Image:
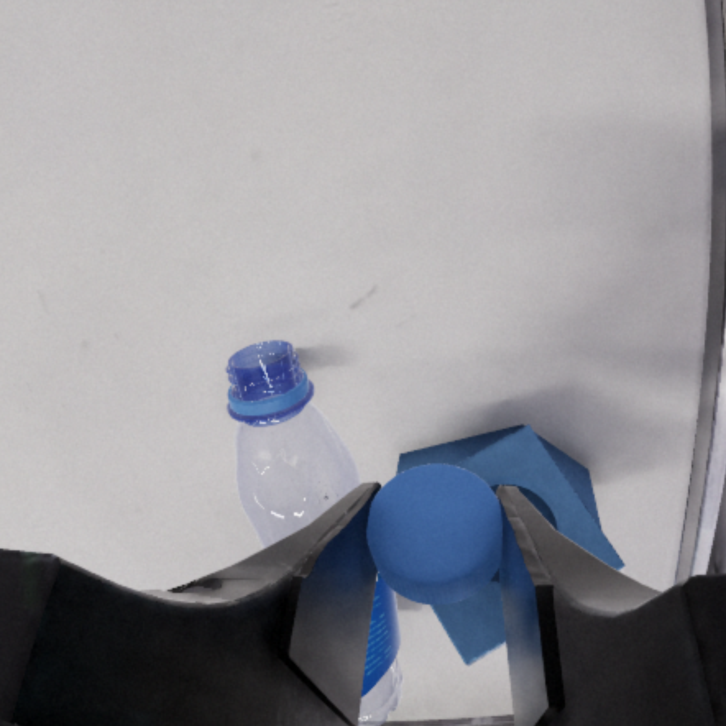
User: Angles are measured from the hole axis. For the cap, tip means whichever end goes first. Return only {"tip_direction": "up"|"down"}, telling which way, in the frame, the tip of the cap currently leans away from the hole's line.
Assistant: {"tip_direction": "down"}
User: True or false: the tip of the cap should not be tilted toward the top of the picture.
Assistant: False
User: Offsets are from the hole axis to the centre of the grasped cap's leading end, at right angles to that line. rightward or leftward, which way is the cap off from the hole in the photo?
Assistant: leftward
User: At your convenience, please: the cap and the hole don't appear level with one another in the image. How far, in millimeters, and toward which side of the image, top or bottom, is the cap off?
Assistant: Toward the bottom, 16.0 mm
